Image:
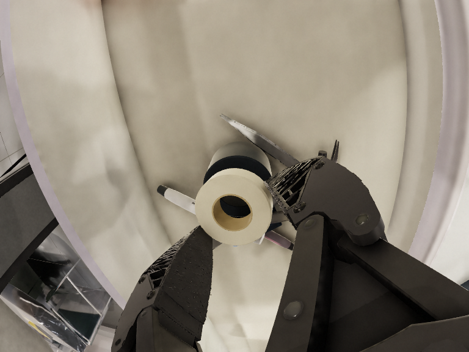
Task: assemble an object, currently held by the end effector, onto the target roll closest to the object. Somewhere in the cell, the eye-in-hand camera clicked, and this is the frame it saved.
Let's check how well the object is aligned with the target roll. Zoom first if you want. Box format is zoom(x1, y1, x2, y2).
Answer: zoom(190, 130, 320, 260)
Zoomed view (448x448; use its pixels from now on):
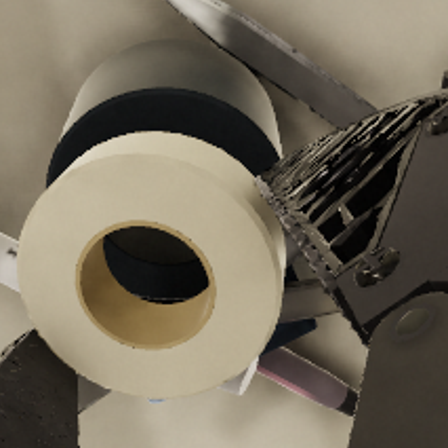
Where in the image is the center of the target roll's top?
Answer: x=165, y=204
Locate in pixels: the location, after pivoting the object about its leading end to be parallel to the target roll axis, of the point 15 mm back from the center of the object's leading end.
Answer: x=155, y=298
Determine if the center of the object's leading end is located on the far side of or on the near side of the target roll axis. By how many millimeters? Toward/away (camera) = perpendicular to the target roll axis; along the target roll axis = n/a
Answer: Near side, 3.5 mm
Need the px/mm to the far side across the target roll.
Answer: 3.9
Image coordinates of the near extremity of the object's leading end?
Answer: x=177, y=131
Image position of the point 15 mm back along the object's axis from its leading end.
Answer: x=145, y=284
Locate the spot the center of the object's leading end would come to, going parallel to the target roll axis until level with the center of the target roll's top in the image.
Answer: x=167, y=191
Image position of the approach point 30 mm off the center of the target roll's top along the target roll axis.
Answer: x=156, y=285
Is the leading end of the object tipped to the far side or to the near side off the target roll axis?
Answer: Far side
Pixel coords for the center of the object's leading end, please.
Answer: x=161, y=250
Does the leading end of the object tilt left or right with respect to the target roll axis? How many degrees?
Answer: Right, 8°
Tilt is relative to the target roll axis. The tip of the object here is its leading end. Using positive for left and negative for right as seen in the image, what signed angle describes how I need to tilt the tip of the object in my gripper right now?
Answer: 8°
